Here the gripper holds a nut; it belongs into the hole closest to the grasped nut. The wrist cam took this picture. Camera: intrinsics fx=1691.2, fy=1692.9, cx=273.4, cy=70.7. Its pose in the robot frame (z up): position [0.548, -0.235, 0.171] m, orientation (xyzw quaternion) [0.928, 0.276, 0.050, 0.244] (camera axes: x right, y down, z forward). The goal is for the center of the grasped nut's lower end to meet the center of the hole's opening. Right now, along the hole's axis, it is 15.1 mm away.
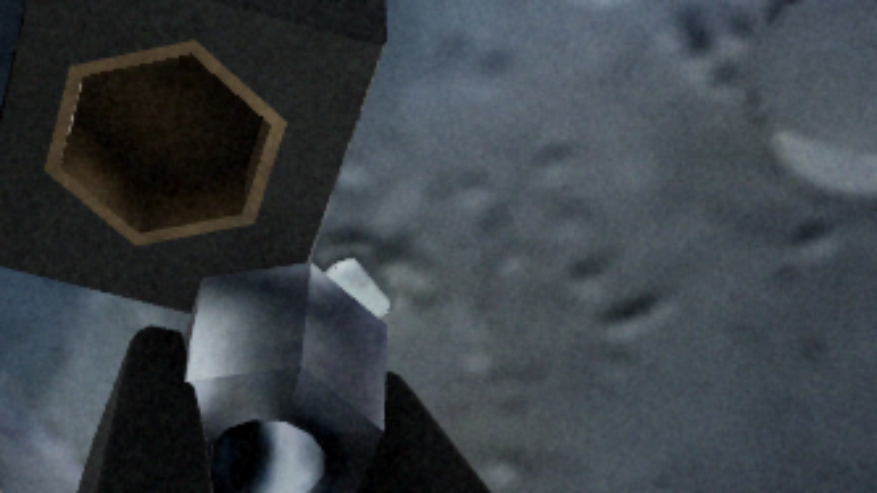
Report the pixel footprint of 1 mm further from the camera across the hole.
10.2
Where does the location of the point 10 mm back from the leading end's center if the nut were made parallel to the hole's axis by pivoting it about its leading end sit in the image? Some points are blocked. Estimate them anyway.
(275, 425)
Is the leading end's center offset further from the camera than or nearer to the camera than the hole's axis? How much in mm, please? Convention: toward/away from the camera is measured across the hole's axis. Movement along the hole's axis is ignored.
further, 6.9 mm
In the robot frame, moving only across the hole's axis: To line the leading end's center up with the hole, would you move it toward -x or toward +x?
-x
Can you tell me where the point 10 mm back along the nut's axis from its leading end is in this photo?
(270, 435)
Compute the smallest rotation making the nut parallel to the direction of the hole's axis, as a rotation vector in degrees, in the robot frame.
[-6, -1, 0]
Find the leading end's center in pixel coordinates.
(281, 339)
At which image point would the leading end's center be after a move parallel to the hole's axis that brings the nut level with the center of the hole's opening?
(287, 230)
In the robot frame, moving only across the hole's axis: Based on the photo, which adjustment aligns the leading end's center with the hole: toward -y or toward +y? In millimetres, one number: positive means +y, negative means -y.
+1.3
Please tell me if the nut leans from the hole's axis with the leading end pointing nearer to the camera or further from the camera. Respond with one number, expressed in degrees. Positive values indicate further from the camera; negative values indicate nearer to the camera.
-6
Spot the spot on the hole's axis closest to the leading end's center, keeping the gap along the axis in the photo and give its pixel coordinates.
(144, 250)
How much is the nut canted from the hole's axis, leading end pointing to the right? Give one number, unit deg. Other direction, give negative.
+1
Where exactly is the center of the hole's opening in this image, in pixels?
(164, 146)
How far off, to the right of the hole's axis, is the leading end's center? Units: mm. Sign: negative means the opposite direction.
+11.3
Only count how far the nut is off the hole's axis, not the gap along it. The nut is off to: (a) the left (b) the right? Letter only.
b
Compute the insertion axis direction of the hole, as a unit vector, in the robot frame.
[0.00, 0.00, -1.00]
